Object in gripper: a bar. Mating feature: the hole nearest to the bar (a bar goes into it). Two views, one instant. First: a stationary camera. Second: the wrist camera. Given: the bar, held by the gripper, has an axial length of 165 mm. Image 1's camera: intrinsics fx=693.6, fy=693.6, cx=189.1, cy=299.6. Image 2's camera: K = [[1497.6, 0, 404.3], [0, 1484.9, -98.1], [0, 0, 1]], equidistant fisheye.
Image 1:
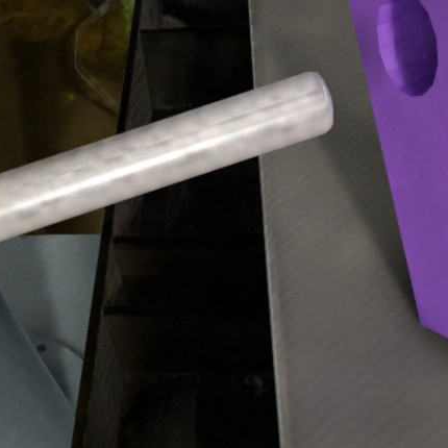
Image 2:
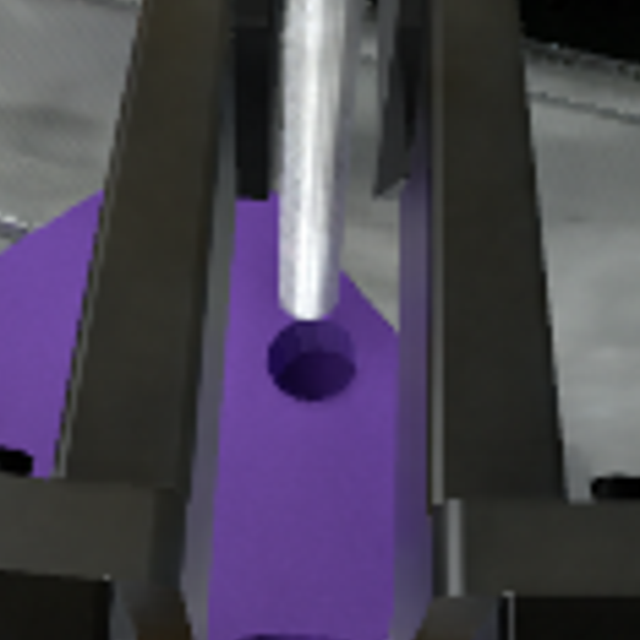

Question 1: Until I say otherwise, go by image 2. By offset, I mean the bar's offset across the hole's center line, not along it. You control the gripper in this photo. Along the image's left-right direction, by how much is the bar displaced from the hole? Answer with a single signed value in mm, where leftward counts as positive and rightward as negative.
-1 mm

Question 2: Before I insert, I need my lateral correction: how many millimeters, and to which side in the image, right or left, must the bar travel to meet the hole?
1 mm, left

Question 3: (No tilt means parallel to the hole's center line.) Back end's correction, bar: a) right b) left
b

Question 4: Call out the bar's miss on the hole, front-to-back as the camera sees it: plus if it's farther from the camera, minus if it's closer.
+5 mm

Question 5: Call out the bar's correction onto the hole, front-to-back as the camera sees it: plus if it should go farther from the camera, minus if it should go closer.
-5 mm

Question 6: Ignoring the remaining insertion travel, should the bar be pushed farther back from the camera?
No.

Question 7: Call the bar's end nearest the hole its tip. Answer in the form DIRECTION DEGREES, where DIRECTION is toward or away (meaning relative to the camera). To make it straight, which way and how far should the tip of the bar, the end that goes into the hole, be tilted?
away 3

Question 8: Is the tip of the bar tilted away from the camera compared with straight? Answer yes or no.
no

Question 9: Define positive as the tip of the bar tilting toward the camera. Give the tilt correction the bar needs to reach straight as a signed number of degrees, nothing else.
-3
